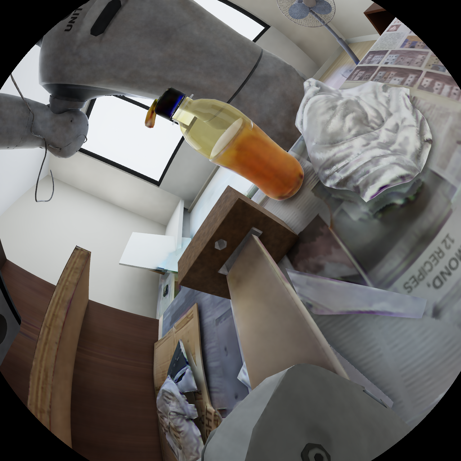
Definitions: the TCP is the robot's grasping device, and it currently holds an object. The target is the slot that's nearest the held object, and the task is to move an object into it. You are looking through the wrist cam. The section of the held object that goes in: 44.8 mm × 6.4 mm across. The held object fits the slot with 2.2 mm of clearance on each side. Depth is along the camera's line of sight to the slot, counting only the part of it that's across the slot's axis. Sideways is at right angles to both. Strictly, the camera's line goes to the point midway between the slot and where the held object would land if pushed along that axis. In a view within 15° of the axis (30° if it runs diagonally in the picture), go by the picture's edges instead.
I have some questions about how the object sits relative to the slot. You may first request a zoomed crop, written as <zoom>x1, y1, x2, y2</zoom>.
<zoom>160, 200, 360, 400</zoom>
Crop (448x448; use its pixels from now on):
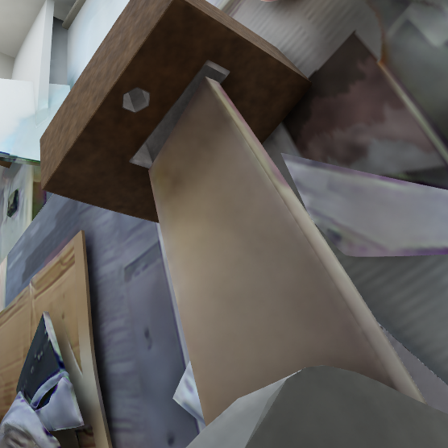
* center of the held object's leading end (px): [182, 126]
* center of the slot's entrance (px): [177, 118]
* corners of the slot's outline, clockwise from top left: [205, 63], [226, 75], [153, 166], [132, 158]
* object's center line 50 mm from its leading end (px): [215, 209]
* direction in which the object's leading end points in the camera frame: [-0.14, -0.35, 0.93]
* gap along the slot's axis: 2.9 mm
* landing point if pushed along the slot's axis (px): [179, 122]
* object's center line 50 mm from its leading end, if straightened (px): [229, 226]

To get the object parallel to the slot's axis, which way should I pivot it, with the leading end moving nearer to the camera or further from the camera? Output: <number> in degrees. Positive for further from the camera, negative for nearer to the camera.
-11.5

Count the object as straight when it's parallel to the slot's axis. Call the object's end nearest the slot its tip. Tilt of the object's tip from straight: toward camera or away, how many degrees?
Away, 11.5°

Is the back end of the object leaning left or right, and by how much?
Left, 1.8°

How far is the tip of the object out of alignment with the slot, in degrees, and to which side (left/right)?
1.8 degrees, right

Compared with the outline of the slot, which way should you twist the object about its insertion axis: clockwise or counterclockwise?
Twist it clockwise.

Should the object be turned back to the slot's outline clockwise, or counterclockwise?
clockwise

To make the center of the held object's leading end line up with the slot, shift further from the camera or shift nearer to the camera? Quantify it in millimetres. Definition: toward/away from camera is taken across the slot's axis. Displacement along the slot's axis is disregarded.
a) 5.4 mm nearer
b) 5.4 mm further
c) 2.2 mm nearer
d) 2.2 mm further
c

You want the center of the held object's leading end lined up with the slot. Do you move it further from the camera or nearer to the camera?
nearer
